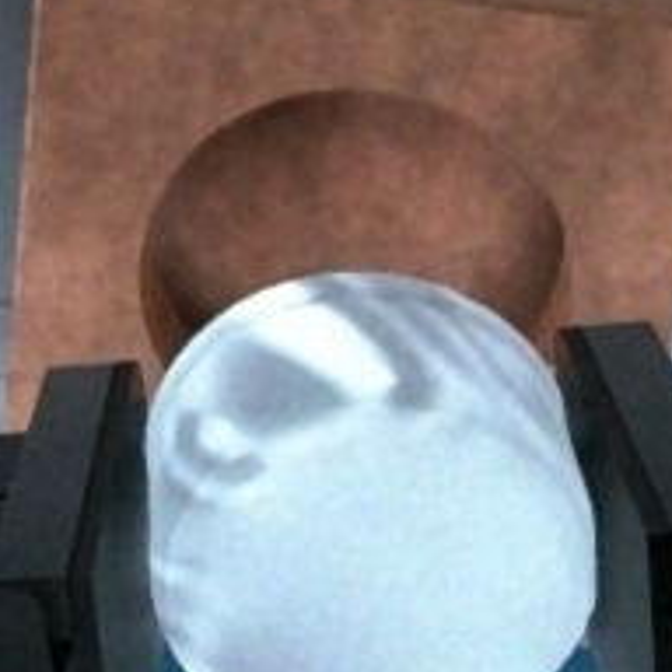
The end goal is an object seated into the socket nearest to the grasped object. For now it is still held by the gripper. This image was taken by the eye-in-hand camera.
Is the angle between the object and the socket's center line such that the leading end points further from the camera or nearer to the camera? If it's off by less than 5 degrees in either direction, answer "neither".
neither
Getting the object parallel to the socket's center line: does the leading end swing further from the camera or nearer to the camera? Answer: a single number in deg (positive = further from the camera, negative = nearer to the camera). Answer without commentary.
2
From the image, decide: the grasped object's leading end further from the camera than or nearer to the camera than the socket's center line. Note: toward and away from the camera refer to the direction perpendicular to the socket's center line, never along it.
further
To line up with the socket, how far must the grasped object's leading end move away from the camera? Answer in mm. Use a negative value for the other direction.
-3
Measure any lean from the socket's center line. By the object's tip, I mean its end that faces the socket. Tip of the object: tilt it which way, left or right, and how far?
4° to the right
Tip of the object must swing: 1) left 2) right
2
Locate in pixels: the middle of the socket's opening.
[353, 288]
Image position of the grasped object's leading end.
[356, 451]
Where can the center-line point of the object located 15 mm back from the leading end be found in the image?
[367, 574]
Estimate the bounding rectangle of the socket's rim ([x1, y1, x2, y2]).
[139, 88, 573, 473]
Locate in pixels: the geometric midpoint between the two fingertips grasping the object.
[360, 498]
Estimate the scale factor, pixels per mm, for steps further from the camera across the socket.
10.5
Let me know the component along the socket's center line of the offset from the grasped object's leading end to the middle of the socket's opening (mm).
20 mm
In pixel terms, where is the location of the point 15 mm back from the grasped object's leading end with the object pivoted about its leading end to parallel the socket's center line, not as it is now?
[352, 569]
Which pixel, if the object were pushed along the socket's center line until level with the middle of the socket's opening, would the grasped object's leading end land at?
[360, 324]
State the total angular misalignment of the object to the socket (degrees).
4 degrees
